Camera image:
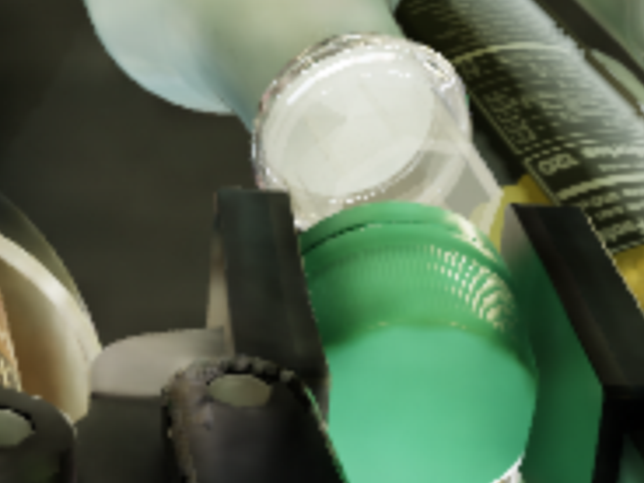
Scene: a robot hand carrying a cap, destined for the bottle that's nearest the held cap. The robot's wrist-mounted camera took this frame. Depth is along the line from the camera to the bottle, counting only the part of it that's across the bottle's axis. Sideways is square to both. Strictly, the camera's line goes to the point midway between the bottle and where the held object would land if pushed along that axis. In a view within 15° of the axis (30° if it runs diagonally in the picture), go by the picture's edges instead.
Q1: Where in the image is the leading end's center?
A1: [386, 298]
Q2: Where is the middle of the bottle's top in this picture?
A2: [411, 217]
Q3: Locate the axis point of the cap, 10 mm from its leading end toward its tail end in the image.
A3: [399, 363]
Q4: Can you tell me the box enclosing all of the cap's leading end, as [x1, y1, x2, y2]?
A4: [264, 199, 509, 390]
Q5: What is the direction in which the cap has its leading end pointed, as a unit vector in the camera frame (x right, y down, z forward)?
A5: [0.02, -0.50, 0.86]
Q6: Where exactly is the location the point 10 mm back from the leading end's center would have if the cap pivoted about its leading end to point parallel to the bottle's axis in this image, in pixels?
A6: [420, 359]
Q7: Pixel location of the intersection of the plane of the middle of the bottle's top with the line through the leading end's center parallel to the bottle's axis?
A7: [349, 234]
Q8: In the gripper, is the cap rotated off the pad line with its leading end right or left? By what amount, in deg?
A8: 0 deg
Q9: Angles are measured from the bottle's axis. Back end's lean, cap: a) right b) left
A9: b
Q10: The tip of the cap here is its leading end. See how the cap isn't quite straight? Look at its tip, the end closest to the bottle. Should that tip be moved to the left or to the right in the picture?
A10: Left
